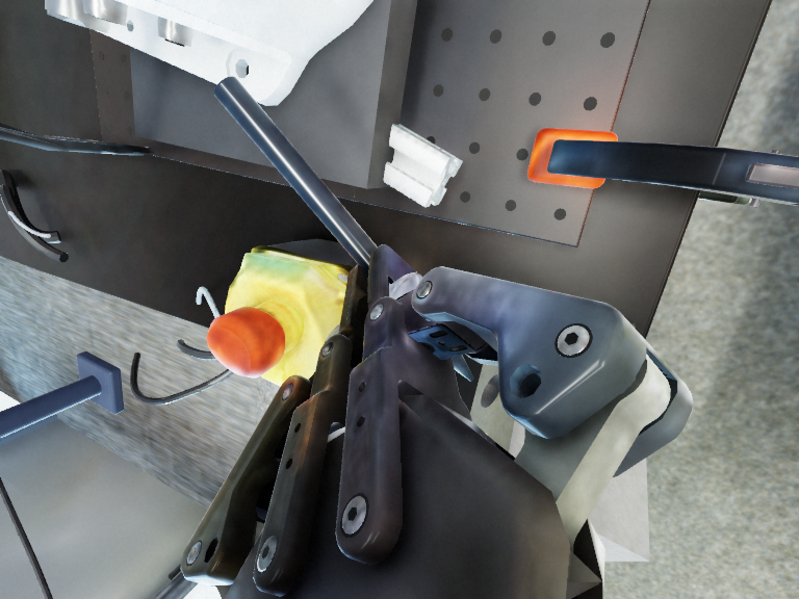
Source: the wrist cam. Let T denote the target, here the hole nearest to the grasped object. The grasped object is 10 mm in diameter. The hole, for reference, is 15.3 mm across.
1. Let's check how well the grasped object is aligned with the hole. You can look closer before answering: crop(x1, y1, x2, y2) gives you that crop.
crop(420, 340, 530, 450)
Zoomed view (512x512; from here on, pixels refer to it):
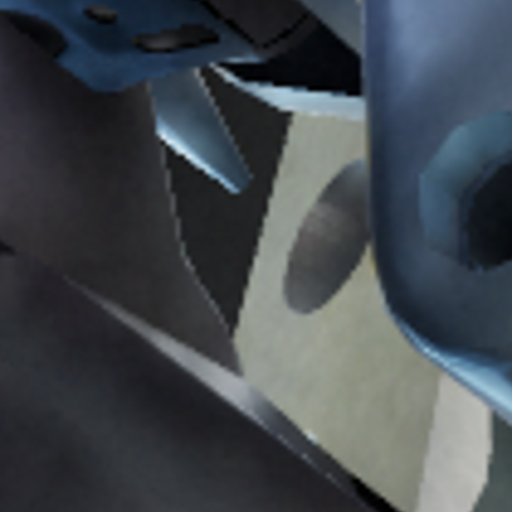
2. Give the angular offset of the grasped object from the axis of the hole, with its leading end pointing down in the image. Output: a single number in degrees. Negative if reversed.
20
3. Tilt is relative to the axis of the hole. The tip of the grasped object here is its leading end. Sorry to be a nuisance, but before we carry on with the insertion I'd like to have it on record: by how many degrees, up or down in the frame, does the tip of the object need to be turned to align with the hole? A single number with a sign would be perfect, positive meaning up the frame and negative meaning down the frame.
+20°
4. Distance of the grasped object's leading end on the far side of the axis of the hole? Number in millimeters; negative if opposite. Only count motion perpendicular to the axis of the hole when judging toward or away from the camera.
0.3
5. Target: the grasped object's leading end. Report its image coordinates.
(243, 184)
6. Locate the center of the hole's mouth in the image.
(333, 234)
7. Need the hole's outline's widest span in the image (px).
175
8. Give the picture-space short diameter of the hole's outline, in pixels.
69
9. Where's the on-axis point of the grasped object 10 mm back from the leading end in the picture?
(173, 101)
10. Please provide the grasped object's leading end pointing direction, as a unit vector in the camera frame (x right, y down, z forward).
[0.64, 0.75, 0.16]
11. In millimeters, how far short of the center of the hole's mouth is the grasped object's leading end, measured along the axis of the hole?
9.2 mm
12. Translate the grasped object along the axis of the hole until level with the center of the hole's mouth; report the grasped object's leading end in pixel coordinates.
(332, 233)
